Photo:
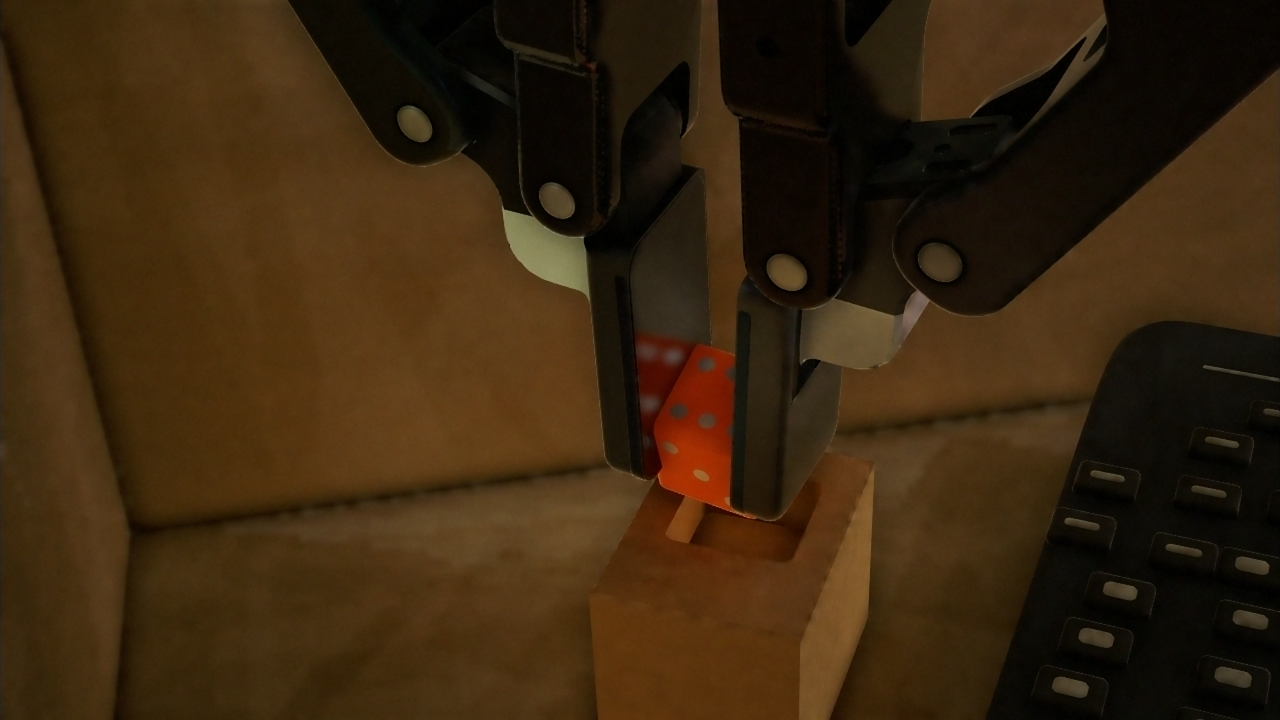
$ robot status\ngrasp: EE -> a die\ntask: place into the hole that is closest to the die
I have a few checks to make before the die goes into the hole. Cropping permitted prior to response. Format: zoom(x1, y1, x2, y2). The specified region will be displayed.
zoom(580, 260, 930, 610)
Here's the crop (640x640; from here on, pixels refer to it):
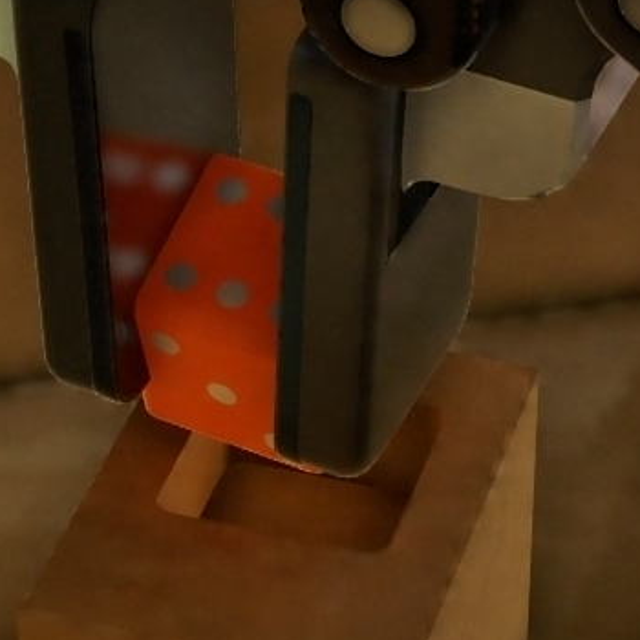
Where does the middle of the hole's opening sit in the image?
(302, 457)
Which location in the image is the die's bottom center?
(276, 373)
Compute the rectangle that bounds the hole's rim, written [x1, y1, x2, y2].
[150, 365, 450, 557]
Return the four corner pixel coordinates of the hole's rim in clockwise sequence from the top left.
(227, 365), (450, 408), (384, 557), (150, 508)
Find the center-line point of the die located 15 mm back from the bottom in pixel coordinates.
(258, 253)
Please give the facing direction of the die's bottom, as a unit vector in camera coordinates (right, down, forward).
[0.13, 0.61, 0.78]
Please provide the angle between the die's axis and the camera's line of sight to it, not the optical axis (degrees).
35°
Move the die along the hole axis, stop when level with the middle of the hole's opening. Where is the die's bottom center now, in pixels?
(277, 416)
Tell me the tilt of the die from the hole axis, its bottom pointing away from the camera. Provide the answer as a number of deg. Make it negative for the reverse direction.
+17
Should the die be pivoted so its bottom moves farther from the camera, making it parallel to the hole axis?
no
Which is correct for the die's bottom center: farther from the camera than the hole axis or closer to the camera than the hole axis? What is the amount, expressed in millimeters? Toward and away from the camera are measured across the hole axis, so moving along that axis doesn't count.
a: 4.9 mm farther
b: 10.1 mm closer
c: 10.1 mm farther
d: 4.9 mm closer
a
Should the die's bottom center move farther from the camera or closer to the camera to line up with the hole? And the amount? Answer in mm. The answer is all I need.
closer, 4.9 mm
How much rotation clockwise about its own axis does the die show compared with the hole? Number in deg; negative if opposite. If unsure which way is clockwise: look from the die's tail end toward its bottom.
+8
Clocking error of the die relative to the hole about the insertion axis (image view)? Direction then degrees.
CW 8 deg
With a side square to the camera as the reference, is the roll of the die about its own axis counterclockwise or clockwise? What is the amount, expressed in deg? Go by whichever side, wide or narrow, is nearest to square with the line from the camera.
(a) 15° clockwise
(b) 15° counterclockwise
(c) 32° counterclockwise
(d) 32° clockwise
d
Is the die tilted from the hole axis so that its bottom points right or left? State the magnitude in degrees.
right, 4°
